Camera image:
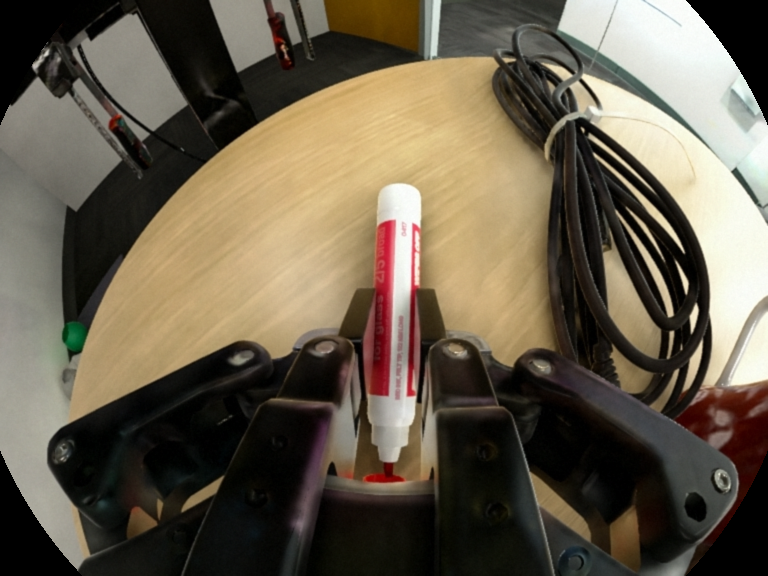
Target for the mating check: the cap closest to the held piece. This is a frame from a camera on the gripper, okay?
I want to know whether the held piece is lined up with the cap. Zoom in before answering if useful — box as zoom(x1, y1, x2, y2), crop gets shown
zoom(350, 400, 460, 510)
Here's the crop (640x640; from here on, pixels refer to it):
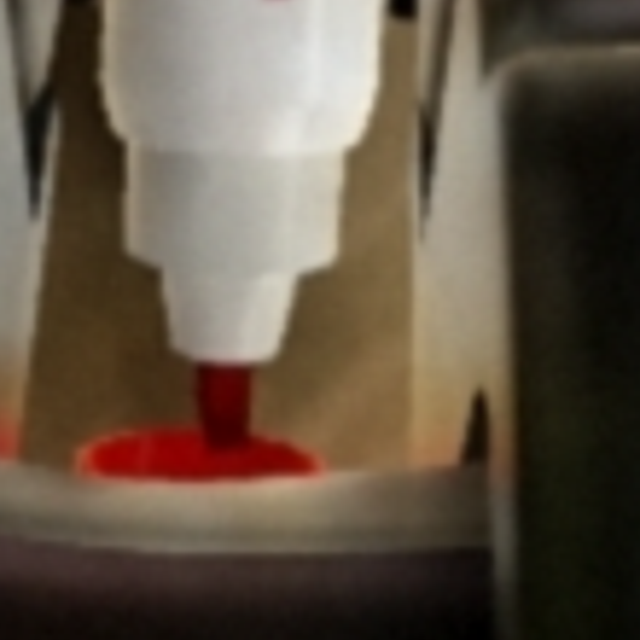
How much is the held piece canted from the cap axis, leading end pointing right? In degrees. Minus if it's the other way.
-1
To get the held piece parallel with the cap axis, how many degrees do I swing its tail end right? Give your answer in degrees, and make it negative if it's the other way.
-1
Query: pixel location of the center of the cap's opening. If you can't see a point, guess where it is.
(201, 465)
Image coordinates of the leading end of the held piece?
(222, 444)
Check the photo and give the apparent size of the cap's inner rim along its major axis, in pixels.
225 px
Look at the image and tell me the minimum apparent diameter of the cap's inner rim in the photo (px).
65 px
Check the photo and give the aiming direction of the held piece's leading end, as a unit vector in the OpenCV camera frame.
[-0.05, 0.96, -0.29]
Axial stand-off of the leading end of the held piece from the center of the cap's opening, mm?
1 mm
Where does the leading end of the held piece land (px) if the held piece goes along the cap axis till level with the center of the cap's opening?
(221, 464)
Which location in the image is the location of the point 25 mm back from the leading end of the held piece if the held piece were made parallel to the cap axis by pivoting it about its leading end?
(237, 64)
